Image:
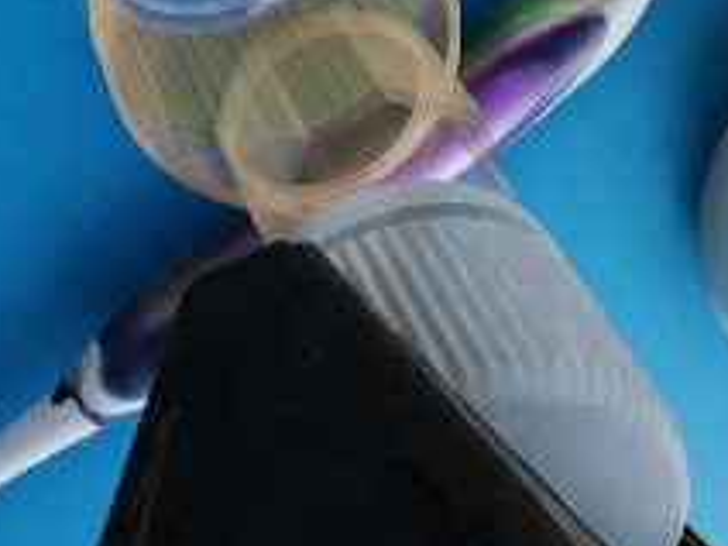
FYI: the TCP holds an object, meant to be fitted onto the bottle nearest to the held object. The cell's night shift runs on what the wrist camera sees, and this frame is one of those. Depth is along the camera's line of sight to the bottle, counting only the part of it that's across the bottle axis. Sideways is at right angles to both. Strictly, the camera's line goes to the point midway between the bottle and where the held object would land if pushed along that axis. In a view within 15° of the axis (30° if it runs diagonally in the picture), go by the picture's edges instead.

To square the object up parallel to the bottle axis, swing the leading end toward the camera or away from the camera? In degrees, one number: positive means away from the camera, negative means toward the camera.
4
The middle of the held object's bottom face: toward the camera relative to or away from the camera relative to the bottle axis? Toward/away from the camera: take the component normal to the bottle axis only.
toward
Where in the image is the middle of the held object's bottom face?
(388, 341)
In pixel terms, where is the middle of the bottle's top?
(389, 209)
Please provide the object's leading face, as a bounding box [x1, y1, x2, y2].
[200, 179, 562, 490]
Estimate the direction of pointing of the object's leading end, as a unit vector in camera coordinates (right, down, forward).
[-0.31, -0.41, 0.86]
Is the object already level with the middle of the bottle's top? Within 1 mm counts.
no
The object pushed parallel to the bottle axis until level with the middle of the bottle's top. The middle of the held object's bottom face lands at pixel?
(315, 200)
